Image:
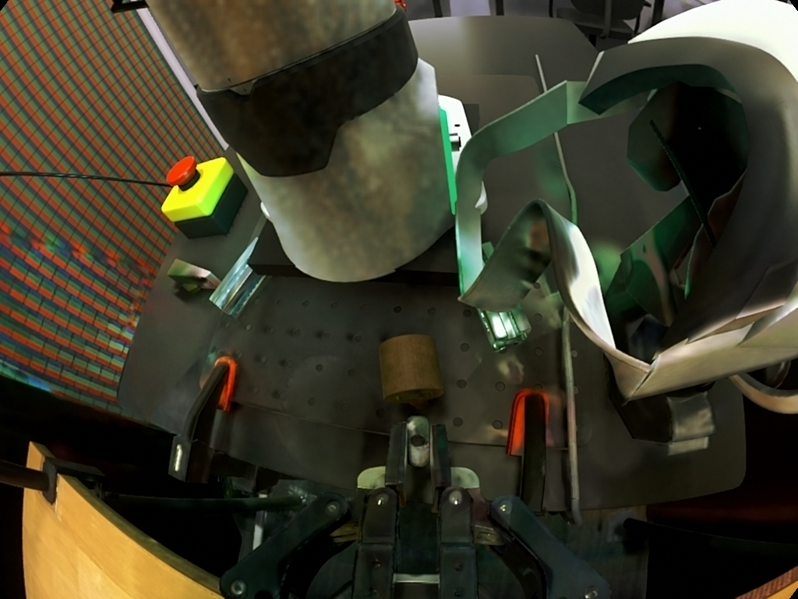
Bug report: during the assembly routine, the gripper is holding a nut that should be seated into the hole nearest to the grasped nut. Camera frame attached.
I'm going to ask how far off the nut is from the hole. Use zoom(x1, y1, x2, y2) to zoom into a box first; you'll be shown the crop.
zoom(360, 380, 490, 510)
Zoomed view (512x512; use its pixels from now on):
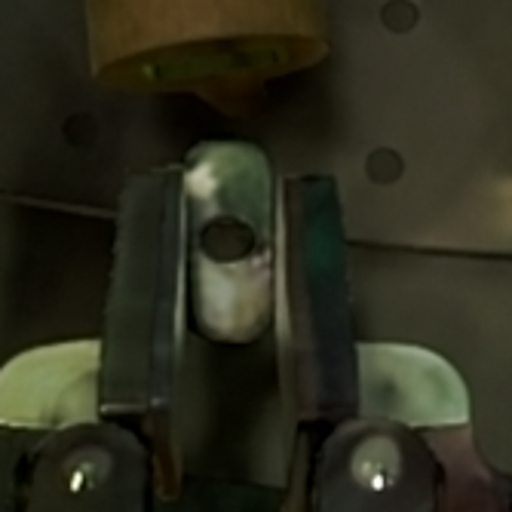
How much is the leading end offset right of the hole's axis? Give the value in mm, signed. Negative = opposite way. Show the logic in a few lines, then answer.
Leading end at (225, 142), hole at (212, 65)
Gap along the axis ≈ 11.3 mm
Pushed straight in, it lands at (215, 58)
Its miss has a component of 3.6 px right
Scale that way ≈ 7.57 px/mm
Offset = 3.6 / 7.57 = 0.5 mm
Answer: 0.5
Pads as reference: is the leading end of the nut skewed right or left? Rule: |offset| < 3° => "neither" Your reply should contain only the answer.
neither
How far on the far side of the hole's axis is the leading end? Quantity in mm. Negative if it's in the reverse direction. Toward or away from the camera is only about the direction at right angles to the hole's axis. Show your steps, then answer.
Leading end at (225, 142), hole at (212, 65)
Gap along the axis ≈ 11.3 mm
Pushed straight in, it lands at (215, 58)
Its miss has a component of 6.1 px toward the camera
Scale that way ≈ 1.66 px/mm
Offset = 6.1 / 1.66 = 3.7 mm
Answer: -3.7
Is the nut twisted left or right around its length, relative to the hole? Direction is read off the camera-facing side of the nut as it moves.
right
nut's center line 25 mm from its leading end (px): (230, 334)
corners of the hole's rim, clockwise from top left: (140, 67), (273, 46), (280, 62), (154, 82)
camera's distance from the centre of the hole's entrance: 18.0 cm
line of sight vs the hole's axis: 77°
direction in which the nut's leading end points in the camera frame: [-0.01, -0.89, 0.45]
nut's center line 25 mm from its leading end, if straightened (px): (249, 332)
